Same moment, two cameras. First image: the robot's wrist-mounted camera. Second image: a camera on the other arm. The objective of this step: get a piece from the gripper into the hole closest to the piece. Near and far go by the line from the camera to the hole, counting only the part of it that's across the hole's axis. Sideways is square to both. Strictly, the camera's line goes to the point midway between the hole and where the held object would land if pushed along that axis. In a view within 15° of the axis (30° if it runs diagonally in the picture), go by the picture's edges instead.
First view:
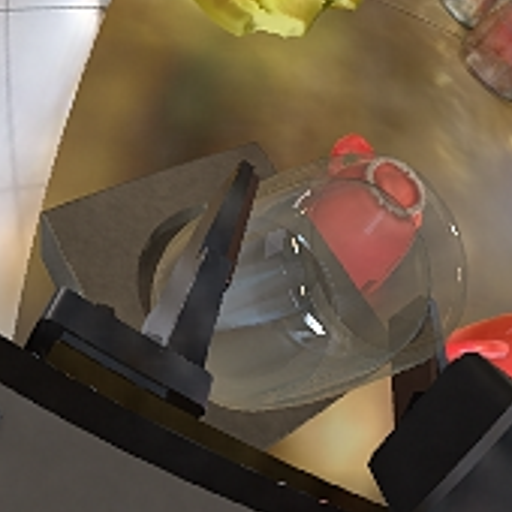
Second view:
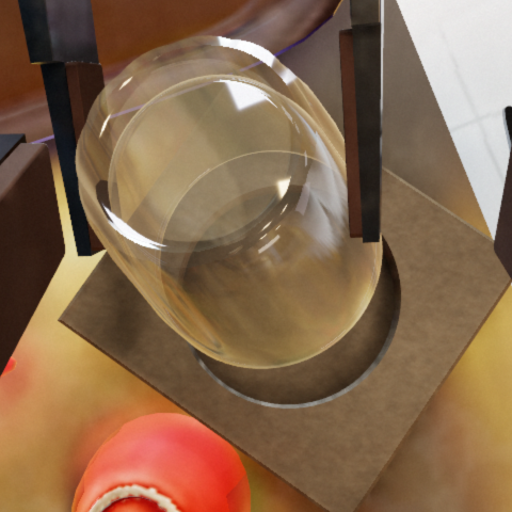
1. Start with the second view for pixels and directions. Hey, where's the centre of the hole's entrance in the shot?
(288, 295)

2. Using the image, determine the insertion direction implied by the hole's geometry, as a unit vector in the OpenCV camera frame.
[0.03, 0.08, 1.00]

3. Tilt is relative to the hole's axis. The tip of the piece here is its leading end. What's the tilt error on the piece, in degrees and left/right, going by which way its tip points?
11° right

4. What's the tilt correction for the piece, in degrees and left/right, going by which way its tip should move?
11° left

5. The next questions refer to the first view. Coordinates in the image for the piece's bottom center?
(250, 307)

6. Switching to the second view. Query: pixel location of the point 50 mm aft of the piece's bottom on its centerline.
(225, 196)

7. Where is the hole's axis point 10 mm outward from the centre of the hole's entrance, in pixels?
(289, 293)

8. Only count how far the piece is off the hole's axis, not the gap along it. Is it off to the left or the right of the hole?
left

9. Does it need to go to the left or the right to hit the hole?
right

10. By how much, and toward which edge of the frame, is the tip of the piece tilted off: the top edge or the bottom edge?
10° toward the bottom edge

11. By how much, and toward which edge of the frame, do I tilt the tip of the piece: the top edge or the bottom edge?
10° toward the top edge

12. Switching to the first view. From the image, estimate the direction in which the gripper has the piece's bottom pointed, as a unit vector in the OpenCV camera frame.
[-0.54, 0.21, 0.82]

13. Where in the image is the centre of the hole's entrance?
(232, 285)

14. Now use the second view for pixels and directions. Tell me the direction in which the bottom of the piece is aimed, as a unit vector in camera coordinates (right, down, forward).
[0.22, 0.25, 0.94]

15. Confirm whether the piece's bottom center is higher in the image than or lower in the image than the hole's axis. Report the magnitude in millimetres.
Higher, 12.5 mm

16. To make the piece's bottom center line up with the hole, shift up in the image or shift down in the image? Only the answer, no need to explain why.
Down

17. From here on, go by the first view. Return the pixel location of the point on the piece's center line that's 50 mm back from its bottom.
(326, 279)

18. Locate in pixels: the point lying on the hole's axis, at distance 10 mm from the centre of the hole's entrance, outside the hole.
(240, 273)

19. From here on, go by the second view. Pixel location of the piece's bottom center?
(264, 253)

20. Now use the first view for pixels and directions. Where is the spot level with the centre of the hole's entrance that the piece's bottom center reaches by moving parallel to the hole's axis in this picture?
(239, 320)

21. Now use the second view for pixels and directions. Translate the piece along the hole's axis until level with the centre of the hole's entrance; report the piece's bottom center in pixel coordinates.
(265, 258)

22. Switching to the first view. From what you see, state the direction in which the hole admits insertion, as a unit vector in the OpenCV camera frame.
[-0.43, 0.44, 0.79]

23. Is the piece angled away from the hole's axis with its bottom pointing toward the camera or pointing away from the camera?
Away

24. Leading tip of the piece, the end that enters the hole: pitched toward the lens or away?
Away
